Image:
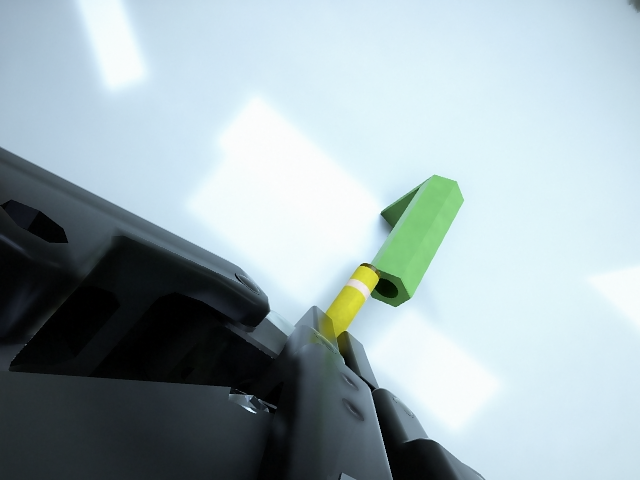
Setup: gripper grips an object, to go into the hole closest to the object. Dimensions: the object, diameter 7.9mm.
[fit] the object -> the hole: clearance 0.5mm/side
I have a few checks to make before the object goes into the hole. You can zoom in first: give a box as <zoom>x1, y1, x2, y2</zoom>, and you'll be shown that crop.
<zoom>290, 180, 450, 340</zoom>
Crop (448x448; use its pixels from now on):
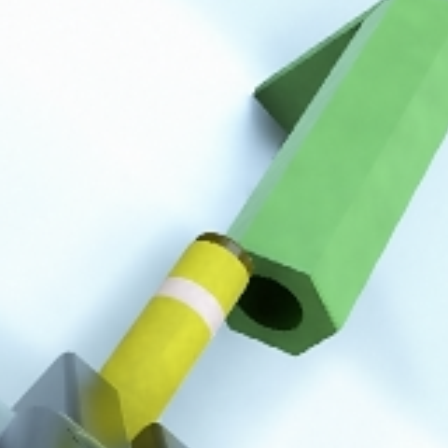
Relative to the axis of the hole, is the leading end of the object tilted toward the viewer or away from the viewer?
Toward
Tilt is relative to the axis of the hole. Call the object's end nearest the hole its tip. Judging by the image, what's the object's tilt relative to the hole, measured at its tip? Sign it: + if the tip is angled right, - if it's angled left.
2°
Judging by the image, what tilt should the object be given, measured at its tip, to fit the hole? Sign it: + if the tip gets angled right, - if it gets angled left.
-2°
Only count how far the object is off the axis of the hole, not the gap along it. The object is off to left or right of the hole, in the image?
Left
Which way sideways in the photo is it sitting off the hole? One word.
left
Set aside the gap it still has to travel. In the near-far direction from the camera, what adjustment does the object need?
Move it farther from the camera.
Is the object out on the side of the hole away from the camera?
No
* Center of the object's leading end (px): (225, 254)
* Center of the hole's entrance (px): (267, 303)
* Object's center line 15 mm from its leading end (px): (158, 351)
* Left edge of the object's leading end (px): (197, 235)
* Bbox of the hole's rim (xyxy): [233, 275, 303, 330]
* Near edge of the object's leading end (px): (234, 238)
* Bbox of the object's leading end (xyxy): [196, 230, 254, 277]
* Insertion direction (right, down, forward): [0.49, -0.63, 0.61]
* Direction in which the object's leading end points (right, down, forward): [0.53, -0.66, 0.53]
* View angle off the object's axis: 57°
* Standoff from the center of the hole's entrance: 2.4 mm
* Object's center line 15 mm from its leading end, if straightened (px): (165, 348)
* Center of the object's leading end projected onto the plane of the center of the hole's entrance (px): (234, 240)
